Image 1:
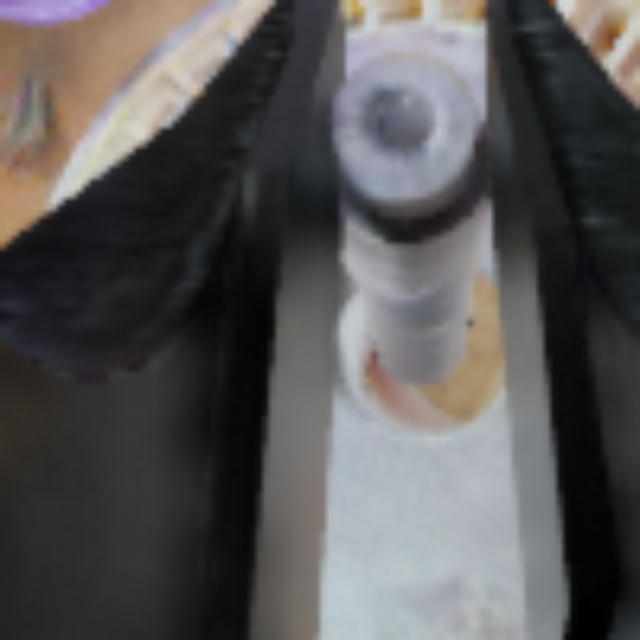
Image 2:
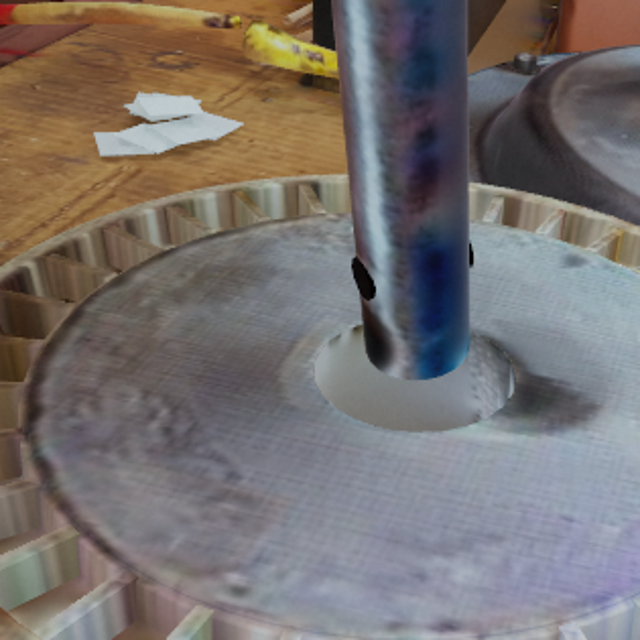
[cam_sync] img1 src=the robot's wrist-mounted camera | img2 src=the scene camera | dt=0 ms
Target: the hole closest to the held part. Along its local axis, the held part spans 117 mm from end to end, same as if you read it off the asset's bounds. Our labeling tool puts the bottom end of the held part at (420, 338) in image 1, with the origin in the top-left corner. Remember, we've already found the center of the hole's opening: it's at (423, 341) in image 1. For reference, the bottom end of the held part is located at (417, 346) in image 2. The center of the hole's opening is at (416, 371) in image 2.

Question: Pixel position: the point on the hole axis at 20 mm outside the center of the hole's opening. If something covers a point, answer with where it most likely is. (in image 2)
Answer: (423, 241)
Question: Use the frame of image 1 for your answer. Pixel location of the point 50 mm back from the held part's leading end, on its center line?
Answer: (415, 274)
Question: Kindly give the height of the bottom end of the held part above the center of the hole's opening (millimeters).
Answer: 4.3 mm
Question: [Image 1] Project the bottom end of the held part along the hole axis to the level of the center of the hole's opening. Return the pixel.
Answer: (423, 339)
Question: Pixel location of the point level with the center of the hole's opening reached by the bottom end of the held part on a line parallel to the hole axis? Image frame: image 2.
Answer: (416, 372)
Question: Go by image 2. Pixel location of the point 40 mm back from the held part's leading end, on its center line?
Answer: (403, 71)
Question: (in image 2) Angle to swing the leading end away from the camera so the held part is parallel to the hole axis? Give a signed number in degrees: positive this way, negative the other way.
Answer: -8
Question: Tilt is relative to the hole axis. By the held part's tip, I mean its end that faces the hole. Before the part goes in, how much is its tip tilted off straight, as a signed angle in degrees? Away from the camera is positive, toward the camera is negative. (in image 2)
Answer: +8°
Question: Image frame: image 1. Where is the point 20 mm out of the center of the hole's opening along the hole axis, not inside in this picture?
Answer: (406, 338)
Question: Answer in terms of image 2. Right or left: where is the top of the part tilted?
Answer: left
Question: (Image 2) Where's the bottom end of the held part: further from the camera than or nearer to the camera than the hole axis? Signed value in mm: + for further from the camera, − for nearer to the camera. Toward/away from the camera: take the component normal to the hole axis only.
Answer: -0.3
